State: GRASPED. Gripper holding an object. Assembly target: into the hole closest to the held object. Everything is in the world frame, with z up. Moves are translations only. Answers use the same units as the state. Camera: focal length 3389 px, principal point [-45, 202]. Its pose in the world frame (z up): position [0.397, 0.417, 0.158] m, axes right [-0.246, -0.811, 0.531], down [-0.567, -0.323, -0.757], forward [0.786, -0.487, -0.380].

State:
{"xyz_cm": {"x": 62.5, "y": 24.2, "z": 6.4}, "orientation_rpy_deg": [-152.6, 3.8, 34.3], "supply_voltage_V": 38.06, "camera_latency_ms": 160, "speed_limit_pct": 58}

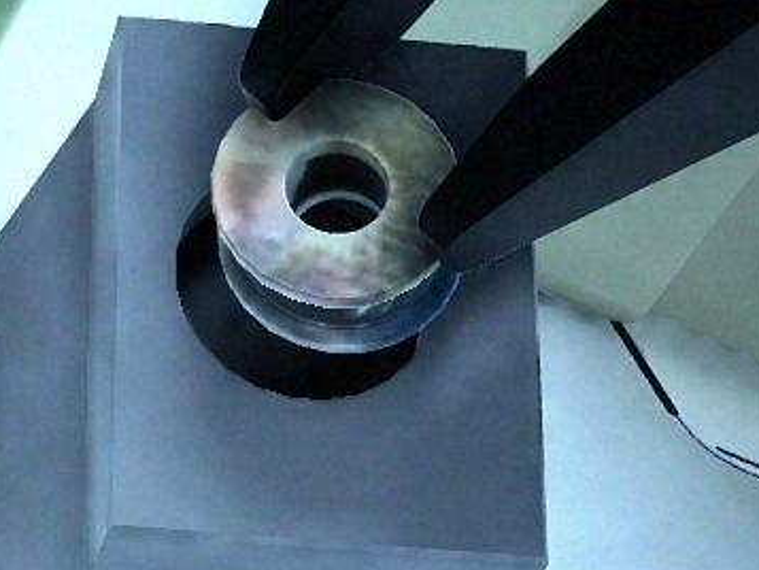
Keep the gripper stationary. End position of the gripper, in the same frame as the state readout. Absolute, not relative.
{"x": 62.5, "y": 24.2, "z": 6.4}
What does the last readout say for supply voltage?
38.06 V
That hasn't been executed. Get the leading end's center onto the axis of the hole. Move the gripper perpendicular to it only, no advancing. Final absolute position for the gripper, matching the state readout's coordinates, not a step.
{"x": 62.4, "y": 24.4, "z": 6.2}
